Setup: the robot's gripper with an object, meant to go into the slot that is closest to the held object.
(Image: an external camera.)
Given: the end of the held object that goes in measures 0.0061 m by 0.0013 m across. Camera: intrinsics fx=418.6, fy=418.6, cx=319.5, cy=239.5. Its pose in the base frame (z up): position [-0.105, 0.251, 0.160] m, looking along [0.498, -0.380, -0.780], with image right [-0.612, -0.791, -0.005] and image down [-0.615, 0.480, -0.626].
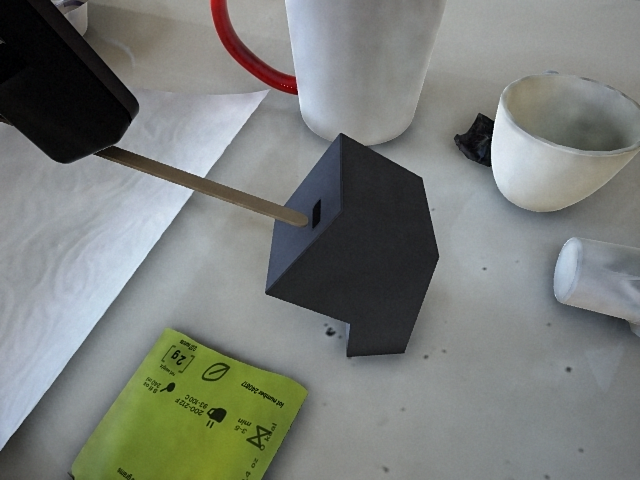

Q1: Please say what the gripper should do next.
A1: Tilt the object's rear end 4.3 deg toward the top of the picture and 9.3 deg nearer to the camera, pivoting on its leading end. Turn it 7.5 deg clockwise, as seen from its rear end. Shift the object 3.2 mm toward the top of the picture. Then push it straight in.
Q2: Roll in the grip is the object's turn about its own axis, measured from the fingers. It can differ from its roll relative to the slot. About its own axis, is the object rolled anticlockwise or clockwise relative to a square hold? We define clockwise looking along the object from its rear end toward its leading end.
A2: anticlockwise
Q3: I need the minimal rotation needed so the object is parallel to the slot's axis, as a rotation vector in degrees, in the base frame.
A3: [6, -8, 3]
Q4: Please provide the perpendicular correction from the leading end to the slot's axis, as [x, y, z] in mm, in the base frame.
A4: [0.5, -2.3, 2.2]
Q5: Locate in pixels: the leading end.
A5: (307, 222)
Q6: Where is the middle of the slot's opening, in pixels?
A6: (316, 214)
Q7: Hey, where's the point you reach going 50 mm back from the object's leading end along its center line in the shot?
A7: (128, 158)
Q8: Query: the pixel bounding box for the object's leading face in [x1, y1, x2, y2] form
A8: [306, 215, 308, 229]
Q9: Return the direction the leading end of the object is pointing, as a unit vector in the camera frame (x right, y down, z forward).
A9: [0.92, 0.32, 0.22]
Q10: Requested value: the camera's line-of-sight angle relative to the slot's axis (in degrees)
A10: 69.7 deg
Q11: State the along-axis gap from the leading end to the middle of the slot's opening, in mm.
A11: 1.2 mm
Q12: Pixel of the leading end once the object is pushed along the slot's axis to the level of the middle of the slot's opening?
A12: (311, 224)
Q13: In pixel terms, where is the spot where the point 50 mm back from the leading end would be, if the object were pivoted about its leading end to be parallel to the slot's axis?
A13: (127, 142)
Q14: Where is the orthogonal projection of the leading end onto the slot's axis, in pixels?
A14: (312, 212)
